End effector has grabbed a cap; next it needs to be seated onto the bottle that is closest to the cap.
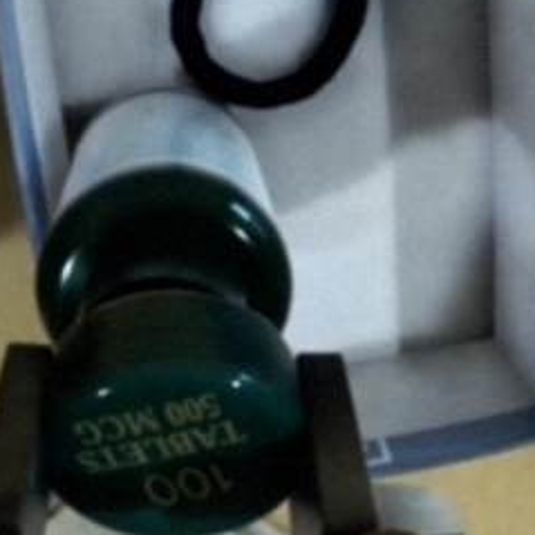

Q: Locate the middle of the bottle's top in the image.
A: (162, 360)
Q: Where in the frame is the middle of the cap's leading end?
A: (173, 383)
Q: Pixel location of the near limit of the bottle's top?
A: (163, 275)
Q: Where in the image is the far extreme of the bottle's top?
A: (163, 436)
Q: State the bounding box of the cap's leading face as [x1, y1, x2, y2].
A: [49, 287, 297, 462]
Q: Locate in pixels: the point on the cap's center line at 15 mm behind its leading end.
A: (173, 455)
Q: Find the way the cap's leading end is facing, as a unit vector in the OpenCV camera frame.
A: [-0.03, -0.53, 0.85]
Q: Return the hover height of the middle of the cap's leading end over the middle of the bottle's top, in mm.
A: 8.2 mm
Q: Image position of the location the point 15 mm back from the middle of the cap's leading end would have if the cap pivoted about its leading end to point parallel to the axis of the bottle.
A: (173, 436)
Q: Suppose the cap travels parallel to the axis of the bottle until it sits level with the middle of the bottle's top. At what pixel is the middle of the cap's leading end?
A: (173, 358)
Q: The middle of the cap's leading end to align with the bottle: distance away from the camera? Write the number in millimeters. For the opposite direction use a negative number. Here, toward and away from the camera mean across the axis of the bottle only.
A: 0.4
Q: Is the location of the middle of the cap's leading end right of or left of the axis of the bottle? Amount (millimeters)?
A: Right, 1.7 mm
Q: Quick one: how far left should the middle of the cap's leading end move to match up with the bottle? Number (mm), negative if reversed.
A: 1.7
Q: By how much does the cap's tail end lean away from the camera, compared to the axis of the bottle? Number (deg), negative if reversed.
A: 14
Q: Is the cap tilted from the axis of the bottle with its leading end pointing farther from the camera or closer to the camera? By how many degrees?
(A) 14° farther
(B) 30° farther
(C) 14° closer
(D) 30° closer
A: C
